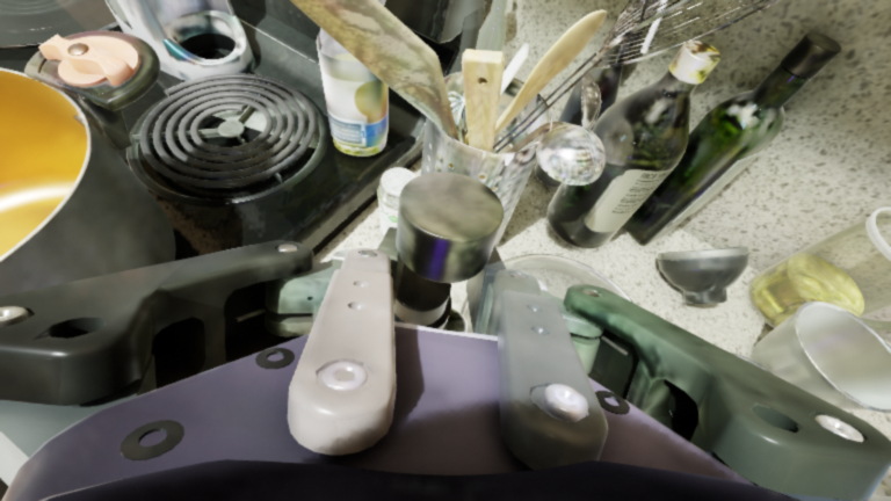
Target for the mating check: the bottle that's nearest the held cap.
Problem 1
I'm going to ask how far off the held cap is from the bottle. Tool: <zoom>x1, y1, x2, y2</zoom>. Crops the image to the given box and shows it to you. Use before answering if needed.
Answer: <zoom>370, 180, 560, 370</zoom>
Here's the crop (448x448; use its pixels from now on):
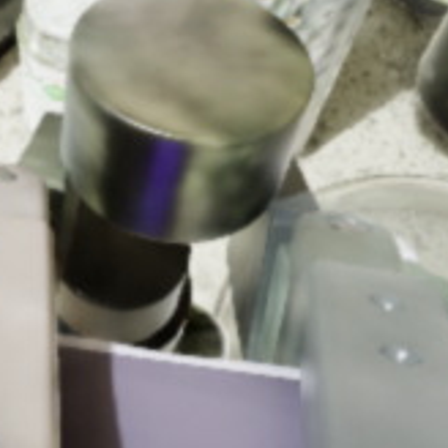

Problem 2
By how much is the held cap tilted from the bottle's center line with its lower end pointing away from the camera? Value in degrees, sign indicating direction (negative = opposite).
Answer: -12

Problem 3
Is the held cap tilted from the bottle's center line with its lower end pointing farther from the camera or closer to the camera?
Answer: Closer

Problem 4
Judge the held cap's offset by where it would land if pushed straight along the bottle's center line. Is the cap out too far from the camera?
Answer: No

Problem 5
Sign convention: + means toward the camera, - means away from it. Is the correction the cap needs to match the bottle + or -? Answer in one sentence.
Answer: The correction is -.
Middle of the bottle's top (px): (121, 243)
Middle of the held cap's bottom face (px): (171, 161)
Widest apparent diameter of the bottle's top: 142 px
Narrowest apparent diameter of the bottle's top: 125 px
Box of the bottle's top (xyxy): [51, 183, 190, 308]
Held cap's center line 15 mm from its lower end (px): (188, 78)
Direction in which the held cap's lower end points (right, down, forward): [-0.15, 0.68, 0.72]
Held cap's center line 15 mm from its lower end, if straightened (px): (186, 96)
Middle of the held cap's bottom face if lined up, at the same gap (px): (141, 124)
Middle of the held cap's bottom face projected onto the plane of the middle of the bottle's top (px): (145, 274)
